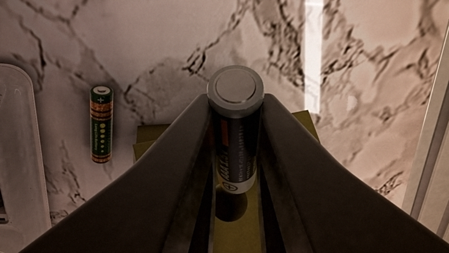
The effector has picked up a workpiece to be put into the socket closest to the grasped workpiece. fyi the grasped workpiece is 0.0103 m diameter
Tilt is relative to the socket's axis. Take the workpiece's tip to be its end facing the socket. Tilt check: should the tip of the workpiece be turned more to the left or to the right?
left
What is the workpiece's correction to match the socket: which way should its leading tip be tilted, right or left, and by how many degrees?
Left, 14.6 degrees
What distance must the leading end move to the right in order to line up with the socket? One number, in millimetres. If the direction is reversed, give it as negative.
3.1
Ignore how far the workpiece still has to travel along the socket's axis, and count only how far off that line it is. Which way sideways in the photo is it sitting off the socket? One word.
left
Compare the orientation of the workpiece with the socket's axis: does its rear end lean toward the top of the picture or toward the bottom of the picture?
up
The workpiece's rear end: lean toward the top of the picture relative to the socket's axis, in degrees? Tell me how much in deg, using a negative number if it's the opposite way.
9.6
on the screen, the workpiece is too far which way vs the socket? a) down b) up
b
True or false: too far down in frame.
False
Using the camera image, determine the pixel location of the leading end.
(236, 177)
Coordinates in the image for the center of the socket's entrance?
(228, 201)
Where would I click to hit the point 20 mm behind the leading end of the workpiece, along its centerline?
(236, 144)
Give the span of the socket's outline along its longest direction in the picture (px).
40
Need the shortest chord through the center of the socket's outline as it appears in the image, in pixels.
38
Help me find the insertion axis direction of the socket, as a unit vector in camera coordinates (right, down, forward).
[-0.22, 0.35, 0.91]
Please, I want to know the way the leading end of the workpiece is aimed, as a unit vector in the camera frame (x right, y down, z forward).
[0.03, 0.51, 0.86]
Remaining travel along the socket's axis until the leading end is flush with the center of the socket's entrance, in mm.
22.6 mm
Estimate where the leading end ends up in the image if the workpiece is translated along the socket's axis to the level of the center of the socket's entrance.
(219, 192)
